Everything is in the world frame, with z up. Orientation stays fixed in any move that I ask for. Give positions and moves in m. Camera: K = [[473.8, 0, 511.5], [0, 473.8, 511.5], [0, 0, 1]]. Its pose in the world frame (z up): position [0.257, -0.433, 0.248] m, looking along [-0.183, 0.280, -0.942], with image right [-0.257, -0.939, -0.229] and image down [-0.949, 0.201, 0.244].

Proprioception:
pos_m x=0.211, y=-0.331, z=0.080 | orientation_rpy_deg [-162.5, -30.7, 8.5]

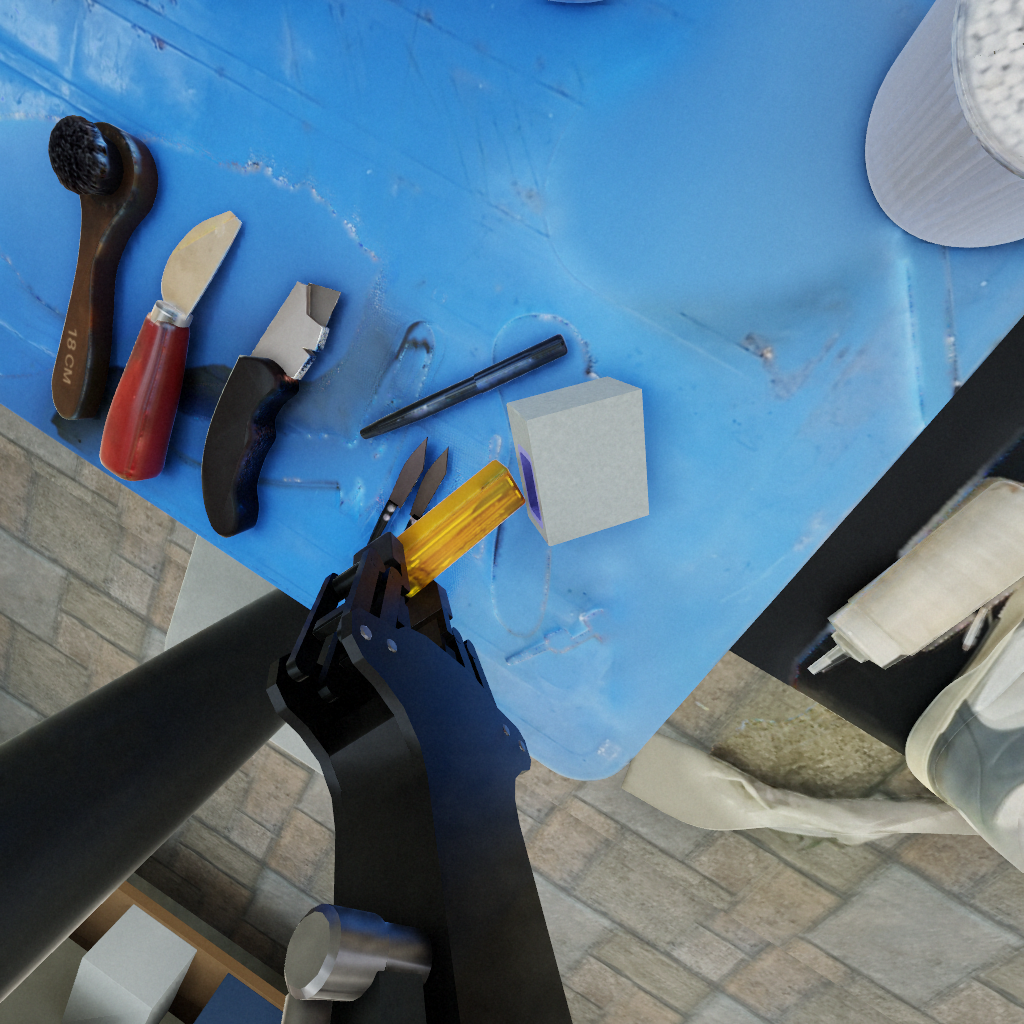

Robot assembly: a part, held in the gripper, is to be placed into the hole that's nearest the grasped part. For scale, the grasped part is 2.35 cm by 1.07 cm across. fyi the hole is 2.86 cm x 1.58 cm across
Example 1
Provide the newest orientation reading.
[-162.5, -30.7, 8.5]
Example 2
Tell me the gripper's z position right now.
0.080 m
